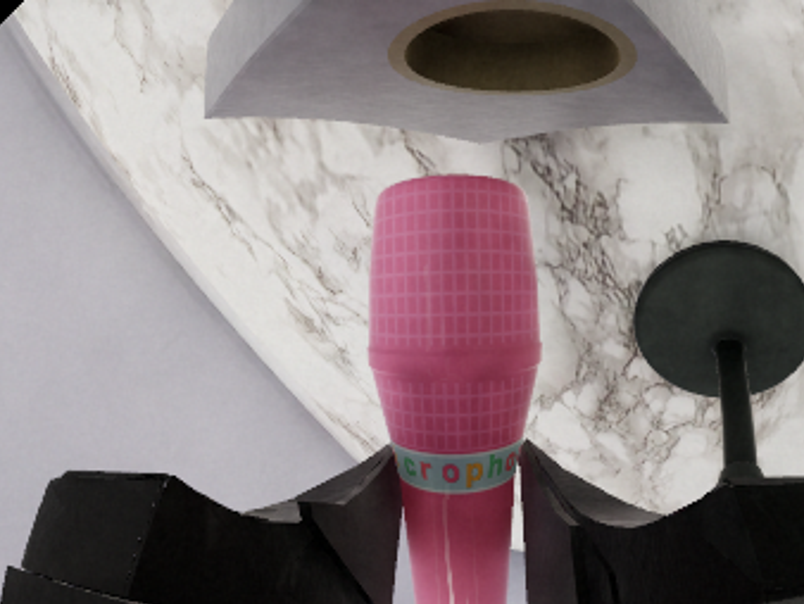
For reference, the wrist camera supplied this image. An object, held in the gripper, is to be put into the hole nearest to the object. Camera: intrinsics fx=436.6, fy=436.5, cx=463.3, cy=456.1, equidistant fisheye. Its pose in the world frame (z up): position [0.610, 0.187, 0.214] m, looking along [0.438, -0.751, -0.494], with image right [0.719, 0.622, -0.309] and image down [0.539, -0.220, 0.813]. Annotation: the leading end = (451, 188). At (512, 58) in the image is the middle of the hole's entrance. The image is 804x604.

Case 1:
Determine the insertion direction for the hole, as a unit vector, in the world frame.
[-0.69, 0.52, -0.49]

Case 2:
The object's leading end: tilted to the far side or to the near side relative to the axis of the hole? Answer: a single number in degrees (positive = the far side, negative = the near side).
4

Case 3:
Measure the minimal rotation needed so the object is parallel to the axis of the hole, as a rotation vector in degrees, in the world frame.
[3, 3, -1]

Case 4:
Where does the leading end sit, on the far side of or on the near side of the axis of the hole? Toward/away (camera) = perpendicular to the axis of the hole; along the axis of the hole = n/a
Far side

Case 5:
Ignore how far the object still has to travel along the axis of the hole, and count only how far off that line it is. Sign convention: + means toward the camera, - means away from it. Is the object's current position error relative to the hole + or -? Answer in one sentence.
The error is -.

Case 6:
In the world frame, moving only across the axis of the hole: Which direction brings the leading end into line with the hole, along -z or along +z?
+z
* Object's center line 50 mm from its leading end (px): (455, 368)
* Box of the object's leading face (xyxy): [378, 171, 523, 201]
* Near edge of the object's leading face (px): (445, 171)
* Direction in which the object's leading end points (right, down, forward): [-0.02, -0.92, -0.38]
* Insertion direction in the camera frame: [-0.02, -0.89, -0.45]
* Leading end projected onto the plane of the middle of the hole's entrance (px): (449, 101)
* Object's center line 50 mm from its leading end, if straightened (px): (455, 365)
